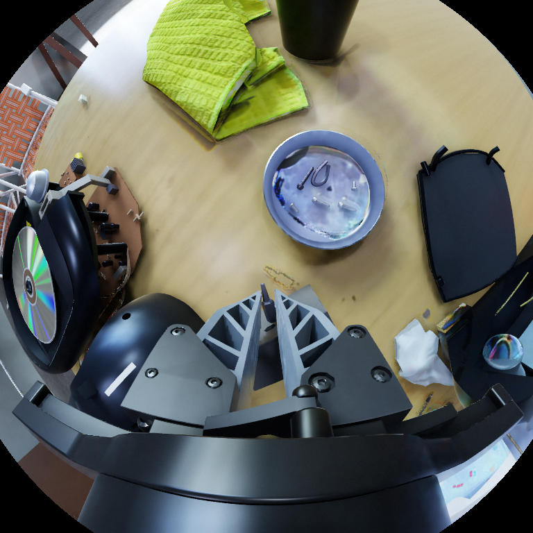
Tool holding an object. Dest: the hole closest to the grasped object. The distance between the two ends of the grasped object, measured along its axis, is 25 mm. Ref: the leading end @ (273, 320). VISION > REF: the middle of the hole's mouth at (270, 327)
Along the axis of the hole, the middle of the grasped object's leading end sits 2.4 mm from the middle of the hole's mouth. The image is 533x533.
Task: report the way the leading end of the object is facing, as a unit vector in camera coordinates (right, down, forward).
[0.28, 0.91, 0.31]
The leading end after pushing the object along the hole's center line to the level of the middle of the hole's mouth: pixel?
(275, 323)
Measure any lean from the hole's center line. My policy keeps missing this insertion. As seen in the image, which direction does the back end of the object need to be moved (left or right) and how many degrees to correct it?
Left, 11 degrees
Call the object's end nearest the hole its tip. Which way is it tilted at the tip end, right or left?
left
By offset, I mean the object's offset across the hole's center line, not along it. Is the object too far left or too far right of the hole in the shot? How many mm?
Right, 4 mm
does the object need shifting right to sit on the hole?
no
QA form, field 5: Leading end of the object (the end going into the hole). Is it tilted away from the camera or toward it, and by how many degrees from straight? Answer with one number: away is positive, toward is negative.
16°
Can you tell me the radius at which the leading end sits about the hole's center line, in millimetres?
4 mm
